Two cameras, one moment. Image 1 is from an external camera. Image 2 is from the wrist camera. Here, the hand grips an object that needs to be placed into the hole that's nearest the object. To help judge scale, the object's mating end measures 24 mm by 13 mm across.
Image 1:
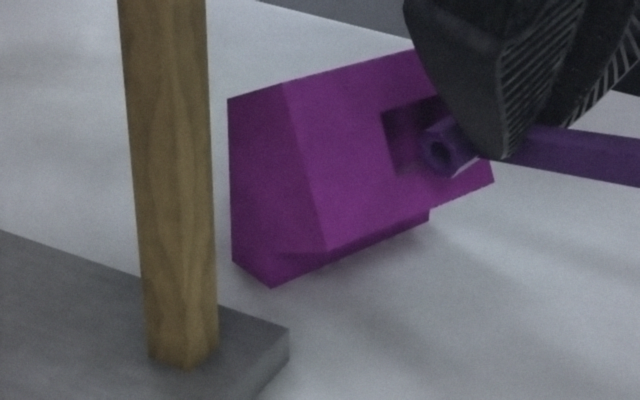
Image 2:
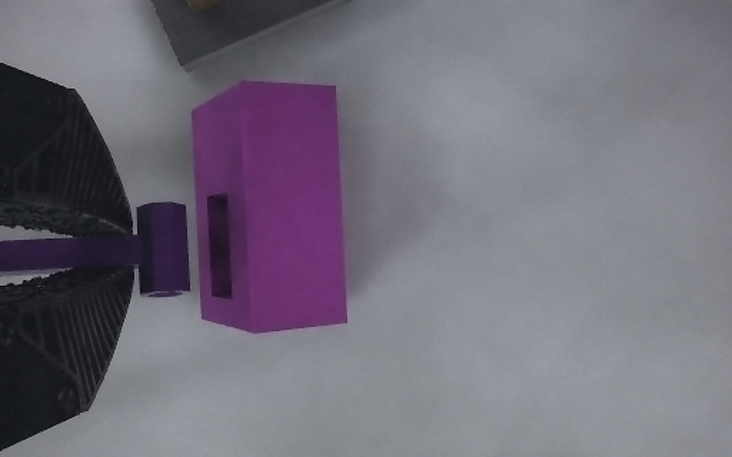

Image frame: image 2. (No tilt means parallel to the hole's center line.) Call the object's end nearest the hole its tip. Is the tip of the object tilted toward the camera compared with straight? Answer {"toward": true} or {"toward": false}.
{"toward": true}
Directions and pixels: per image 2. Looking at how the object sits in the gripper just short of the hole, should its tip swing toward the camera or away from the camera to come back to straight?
Its tip should swing 14° away from the camera.
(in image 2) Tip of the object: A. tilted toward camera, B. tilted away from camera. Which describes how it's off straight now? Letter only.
A
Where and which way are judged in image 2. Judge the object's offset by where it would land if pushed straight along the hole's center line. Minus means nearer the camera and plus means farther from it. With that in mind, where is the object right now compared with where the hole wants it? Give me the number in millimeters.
+1 mm
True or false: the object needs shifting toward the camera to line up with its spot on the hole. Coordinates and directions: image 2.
True
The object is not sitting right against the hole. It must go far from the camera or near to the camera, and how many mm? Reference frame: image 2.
Near to the camera, by 1 mm.
